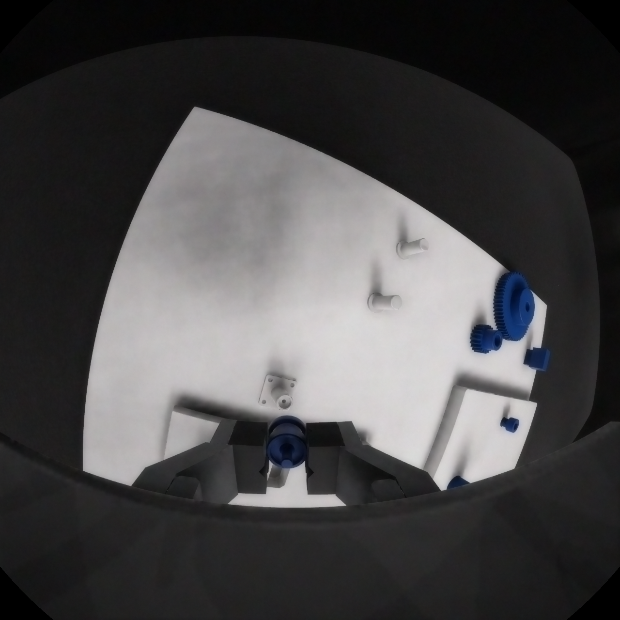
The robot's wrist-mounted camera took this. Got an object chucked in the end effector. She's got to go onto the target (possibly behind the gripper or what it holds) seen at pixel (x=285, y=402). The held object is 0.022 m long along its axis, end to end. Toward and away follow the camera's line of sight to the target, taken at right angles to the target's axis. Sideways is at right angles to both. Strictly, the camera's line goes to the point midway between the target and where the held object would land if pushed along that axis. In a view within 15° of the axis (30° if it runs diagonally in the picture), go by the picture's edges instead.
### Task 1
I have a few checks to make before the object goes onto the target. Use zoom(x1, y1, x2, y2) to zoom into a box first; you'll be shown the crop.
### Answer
zoom(230, 370, 360, 500)
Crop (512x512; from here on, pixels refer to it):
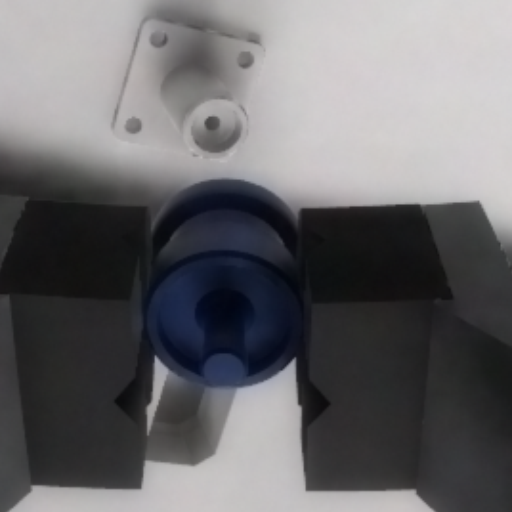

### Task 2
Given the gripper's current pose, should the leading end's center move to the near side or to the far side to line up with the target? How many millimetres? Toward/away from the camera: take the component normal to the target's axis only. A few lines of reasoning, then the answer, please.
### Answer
Leading end at (226, 246), target at (216, 128)
Gap along the axis ≈ 32.9 mm
Pushed straight on, it lands at (157, 131)
Its miss has a component of 29.4 px to the near side
Scale that way ≈ 7.65 px/mm
Offset = 29.4 / 7.65 = 3.8 mm
Answer: far side, 3.8 mm

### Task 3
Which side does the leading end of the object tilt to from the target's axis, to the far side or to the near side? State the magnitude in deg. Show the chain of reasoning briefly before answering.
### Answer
Leading end at (226, 246)
20 mm back along its center line: (224, 353)
If it were straight, that would be at (293, 352)
The difference has a component of 31.8 px to the near side
At about 10.75 px/mm, that's 31.8 / 10.75 = 3.0 mm
Its back end leans asin(3.0 / 20) = 9° that way, so its leading end points to the far side
Answer: far side, 9°

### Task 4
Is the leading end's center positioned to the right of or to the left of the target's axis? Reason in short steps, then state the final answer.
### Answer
Leading end at (226, 246), target at (216, 128)
Gap along the axis ≈ 32.9 mm
Pushed straight on, it lands at (157, 131)
Its miss has a component of 50.6 px left
Scale that way ≈ 8.26 px/mm
Offset = 50.6 / 8.26 = 6.1 mm
Answer: left

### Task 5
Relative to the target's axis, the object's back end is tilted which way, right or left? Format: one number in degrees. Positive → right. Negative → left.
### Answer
-12

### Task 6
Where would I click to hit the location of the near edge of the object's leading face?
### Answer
(186, 185)

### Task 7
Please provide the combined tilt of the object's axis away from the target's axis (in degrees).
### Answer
15°
